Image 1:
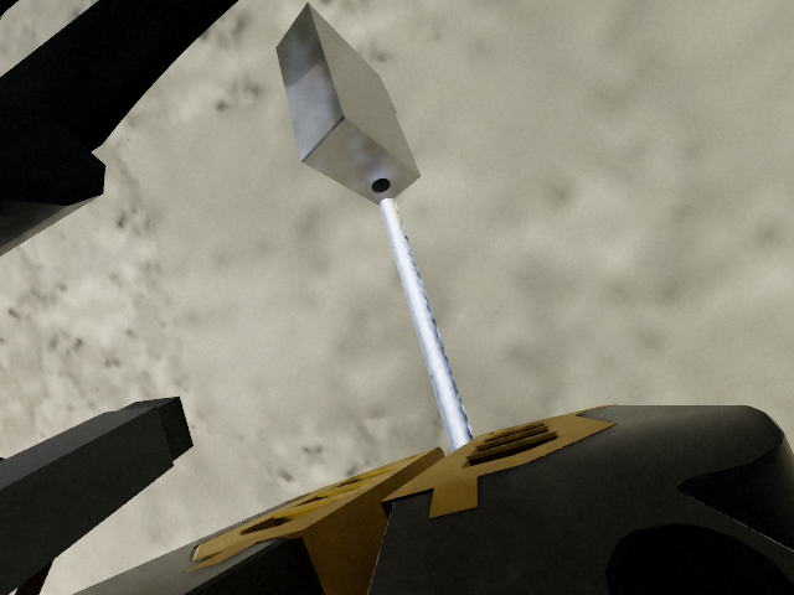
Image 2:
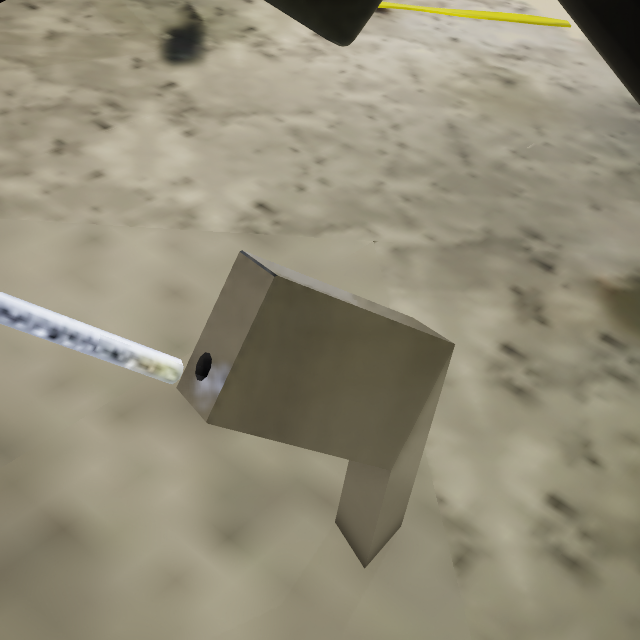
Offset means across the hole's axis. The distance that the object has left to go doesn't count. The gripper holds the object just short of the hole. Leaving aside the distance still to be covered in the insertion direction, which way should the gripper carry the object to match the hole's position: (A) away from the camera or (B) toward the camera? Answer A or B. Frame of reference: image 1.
B

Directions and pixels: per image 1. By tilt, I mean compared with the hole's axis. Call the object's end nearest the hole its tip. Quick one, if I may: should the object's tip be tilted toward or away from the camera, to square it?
Toward
